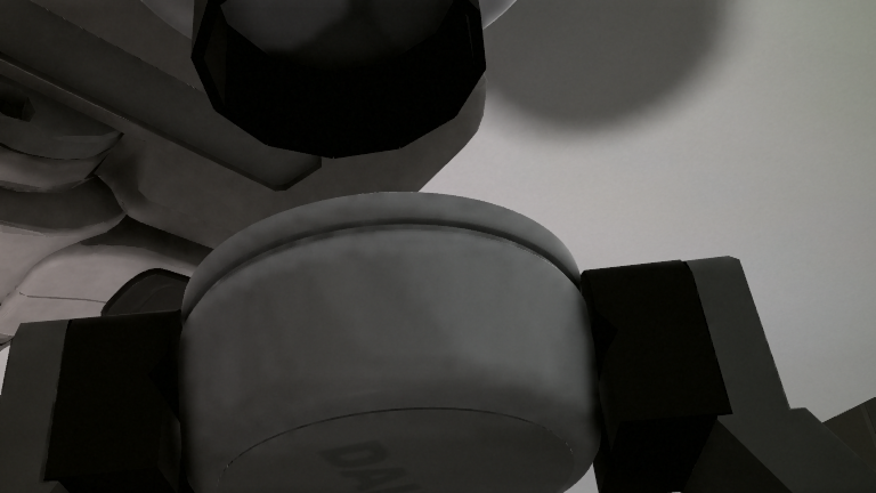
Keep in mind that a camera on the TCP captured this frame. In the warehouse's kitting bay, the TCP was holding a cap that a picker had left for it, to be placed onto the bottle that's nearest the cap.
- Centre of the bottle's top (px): [342, 63]
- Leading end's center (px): [385, 308]
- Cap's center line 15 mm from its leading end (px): [395, 446]
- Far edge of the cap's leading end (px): [389, 395]
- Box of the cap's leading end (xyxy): [183, 187, 580, 395]
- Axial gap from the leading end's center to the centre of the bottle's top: 31.9 mm
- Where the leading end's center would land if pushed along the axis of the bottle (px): [367, 83]

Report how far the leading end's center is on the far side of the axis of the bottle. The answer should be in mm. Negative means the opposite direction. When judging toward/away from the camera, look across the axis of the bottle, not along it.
3.5
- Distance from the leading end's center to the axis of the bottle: 4.4 mm
